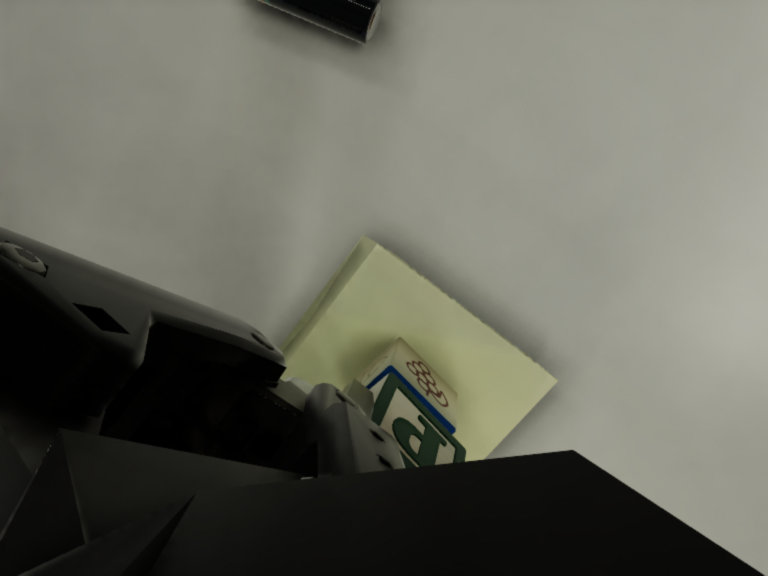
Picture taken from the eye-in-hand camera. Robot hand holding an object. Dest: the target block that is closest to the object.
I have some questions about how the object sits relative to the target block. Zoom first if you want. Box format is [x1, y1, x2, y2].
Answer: [260, 226, 610, 576]
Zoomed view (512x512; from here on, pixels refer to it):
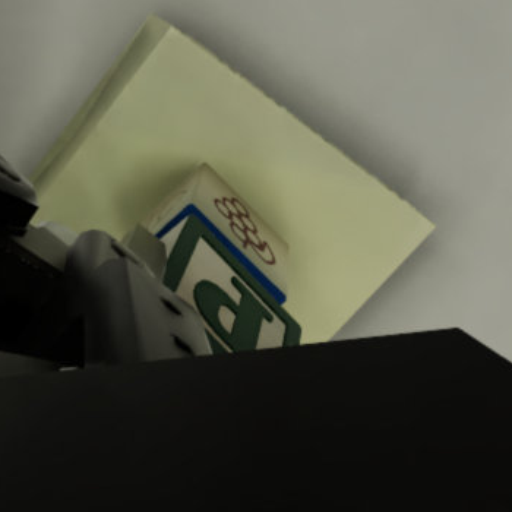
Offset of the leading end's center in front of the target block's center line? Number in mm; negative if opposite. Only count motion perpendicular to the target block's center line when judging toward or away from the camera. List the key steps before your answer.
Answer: Leading end at (190, 314), target block at (190, 294)
Gap along the axis ≈ 23.1 mm
Pushed straight on, it lands at (203, 262)
Its miss has a component of 34.1 px toward the viewer
Scale that way ≈ 4.3 px/mm
Offset = 34.1 / 4.3 = 7.9 mm
=> 7.9
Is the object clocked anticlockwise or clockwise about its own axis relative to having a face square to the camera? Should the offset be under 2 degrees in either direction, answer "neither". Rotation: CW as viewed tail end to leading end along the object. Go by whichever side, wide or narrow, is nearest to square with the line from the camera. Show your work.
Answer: Across its leading end, its midline runs from (136, 258) to (244, 370)
Square to the camera, that would run from (118, 284) to (264, 345)
So it's rolled about 27° clockwise
=> clockwise
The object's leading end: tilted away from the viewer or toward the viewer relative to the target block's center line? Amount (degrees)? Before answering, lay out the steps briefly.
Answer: If it were straight, the object would be seen about 28° from end-on
It's seen about 32° from end-on
Its tail end leans 32 - 28 = 4° away from the viewer, so its leading end points toward the viewer
=> toward, 4 degrees
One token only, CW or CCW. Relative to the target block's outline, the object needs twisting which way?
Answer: CCW
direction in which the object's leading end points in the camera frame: [0.21, -0.27, 0.94]
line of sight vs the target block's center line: 27 degrees
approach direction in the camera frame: [0.13, -0.23, 0.96]
